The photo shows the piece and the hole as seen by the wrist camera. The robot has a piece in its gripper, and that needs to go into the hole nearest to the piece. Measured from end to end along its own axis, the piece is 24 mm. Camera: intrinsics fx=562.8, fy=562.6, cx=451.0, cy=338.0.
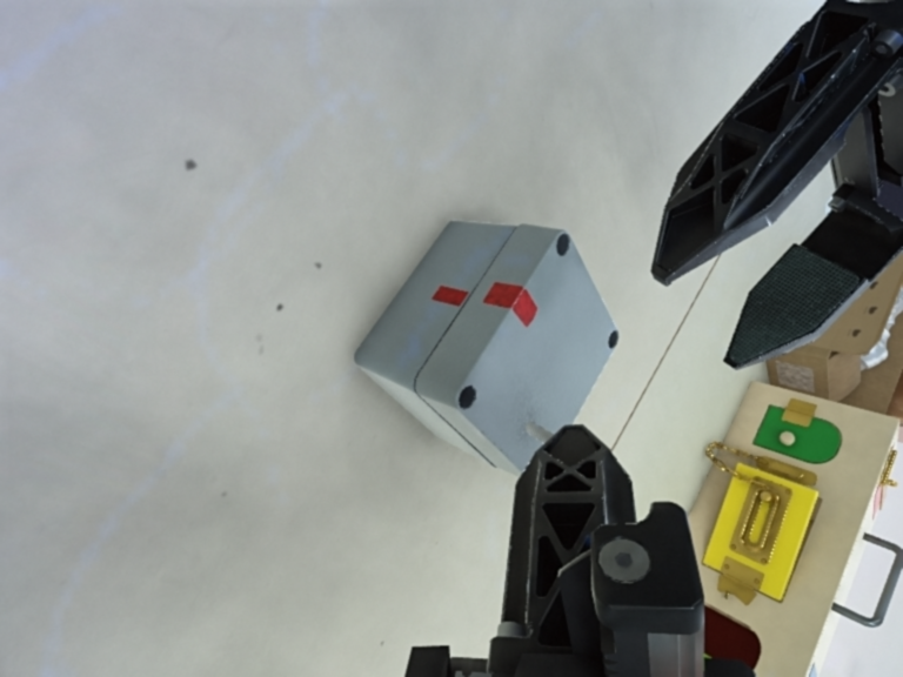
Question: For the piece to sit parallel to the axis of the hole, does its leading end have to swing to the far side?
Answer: no
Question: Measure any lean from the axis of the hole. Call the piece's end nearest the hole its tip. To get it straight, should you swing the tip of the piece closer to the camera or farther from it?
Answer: closer
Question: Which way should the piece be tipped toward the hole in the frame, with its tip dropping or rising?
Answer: dropping
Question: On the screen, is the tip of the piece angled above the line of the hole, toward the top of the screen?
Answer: Yes
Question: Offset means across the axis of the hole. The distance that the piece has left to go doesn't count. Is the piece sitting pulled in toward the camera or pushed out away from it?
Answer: Pushed out away from the camera, 10 mm.
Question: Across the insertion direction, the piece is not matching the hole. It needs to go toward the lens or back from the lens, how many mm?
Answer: Toward the lens, 10 mm.
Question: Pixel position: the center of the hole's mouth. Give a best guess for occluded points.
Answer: [467, 397]
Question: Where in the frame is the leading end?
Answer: [529, 426]
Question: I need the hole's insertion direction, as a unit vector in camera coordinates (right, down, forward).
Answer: [-0.70, -0.22, 0.68]
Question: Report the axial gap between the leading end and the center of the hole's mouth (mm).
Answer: 20 mm
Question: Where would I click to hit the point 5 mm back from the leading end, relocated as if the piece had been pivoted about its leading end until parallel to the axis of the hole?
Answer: [542, 431]
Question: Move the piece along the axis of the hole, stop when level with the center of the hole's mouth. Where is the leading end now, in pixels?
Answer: [483, 407]
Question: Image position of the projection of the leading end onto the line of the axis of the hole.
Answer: [515, 417]
